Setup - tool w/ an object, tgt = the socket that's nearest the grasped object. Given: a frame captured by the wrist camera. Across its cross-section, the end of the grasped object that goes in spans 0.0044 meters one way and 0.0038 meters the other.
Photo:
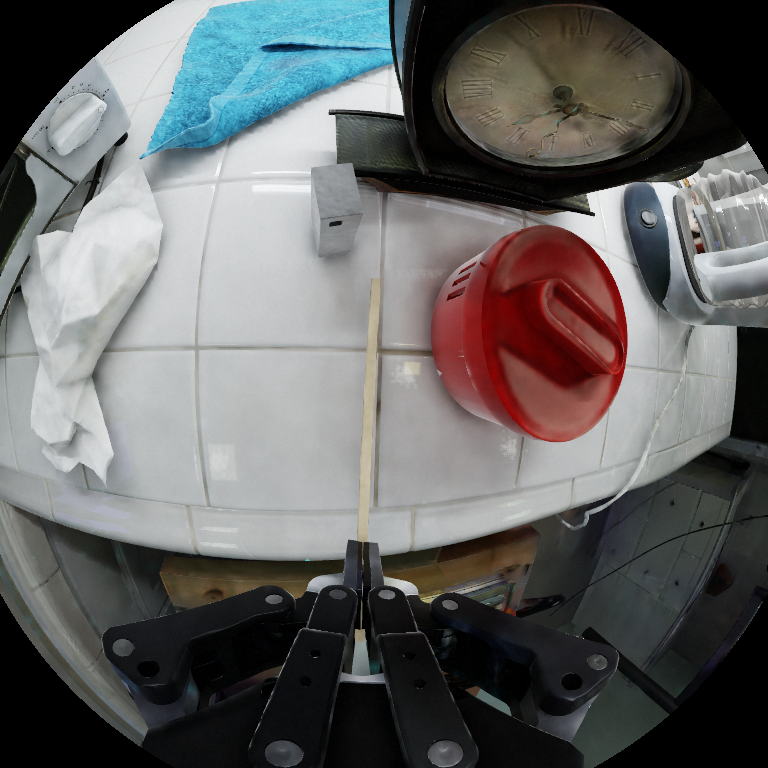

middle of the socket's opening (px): (335,223)
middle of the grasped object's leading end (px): (376,280)
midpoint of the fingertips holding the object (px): (361,558)
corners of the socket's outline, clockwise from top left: (329,222), (342,220), (341,225), (329,226)
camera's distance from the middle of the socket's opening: 14.2 cm
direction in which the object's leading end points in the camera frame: [0.05, -0.99, 0.11]
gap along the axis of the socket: 29 mm
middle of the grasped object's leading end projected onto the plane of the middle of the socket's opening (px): (364,224)
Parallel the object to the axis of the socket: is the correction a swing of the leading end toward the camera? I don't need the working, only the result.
yes
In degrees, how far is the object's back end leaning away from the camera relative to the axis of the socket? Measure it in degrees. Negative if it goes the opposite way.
-14
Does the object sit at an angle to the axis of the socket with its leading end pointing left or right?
right
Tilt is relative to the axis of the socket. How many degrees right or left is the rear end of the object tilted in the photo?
15° left.
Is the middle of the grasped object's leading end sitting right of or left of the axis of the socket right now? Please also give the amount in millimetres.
right, 13 mm
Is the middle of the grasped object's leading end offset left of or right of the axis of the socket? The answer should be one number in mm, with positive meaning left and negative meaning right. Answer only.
-13
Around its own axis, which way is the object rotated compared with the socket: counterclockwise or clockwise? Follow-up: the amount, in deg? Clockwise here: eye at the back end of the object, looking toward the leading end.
Unclear from this view: probably between 31 degrees clockwise and 18 degrees counterclockwise. A closer look or another angle would help.
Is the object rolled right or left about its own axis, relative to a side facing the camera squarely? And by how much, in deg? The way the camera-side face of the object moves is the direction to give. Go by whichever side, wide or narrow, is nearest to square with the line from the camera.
Can't tell exactly from this view: probably between 40 degrees left and 9 degrees right. I'd look again from closer, or from another side.
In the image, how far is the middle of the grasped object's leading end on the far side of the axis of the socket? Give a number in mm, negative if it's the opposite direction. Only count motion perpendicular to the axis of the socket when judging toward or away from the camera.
9
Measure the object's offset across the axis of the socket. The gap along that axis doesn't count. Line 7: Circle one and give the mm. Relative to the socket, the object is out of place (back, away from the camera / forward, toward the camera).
Back, away from the camera, 9 mm
